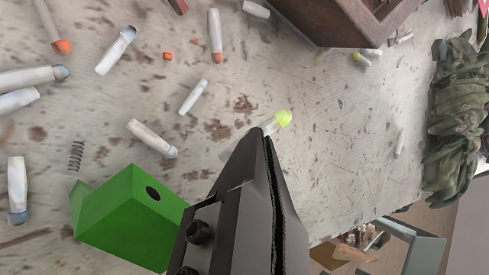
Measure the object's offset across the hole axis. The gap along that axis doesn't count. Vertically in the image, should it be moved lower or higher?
Higher
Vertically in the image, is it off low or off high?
Low
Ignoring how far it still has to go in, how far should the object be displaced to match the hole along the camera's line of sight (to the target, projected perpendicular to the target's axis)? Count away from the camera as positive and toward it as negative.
-3 mm
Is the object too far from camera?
Yes
